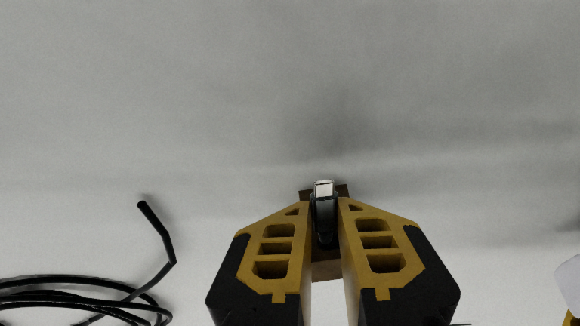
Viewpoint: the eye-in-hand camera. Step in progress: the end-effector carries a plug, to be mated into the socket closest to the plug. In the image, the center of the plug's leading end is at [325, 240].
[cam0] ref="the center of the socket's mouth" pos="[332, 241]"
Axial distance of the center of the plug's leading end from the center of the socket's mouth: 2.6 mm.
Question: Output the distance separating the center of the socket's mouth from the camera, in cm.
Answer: 17.6 cm

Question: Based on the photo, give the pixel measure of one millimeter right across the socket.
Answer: 2.2

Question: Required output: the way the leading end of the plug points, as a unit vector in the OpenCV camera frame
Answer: [0.08, 0.80, 0.60]

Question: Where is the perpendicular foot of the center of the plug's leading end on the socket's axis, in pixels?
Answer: [332, 238]

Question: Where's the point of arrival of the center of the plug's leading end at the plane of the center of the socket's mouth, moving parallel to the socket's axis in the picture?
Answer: [326, 243]

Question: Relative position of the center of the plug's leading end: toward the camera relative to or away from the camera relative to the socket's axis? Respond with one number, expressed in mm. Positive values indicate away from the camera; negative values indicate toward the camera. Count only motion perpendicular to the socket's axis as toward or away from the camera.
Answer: -0.6

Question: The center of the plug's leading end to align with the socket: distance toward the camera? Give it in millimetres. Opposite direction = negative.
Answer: -0.6

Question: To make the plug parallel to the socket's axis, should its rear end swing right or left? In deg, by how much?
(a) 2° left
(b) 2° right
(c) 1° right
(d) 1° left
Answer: a

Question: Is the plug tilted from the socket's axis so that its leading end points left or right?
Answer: left

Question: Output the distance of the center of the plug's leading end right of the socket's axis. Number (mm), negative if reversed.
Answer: -2.9

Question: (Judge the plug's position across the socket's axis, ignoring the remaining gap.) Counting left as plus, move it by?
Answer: -2.9 mm

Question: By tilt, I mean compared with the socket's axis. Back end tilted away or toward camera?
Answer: away

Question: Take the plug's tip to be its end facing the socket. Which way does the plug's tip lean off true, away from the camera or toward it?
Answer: Toward
